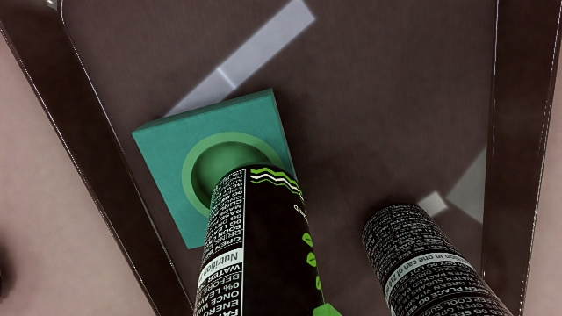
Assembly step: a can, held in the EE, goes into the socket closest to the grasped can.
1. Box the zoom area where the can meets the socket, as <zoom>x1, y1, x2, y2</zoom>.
<zoom>120, 46, 390, 316</zoom>
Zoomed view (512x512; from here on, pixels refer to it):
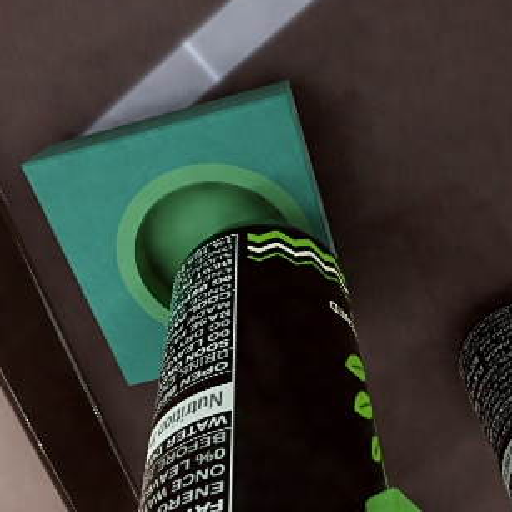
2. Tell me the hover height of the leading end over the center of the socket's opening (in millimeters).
8 mm
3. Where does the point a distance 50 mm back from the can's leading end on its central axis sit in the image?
[263, 404]
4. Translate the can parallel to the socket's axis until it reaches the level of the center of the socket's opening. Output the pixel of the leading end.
[261, 259]
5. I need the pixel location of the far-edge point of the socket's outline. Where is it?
[204, 324]
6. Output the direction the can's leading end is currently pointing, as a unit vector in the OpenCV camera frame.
[-0.08, -0.59, 0.81]
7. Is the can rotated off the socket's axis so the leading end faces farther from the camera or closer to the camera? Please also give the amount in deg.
Closer, 12°
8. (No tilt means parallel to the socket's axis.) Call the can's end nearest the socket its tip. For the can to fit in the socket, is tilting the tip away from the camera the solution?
Yes
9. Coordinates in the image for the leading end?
[260, 271]
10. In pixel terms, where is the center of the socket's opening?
[216, 258]
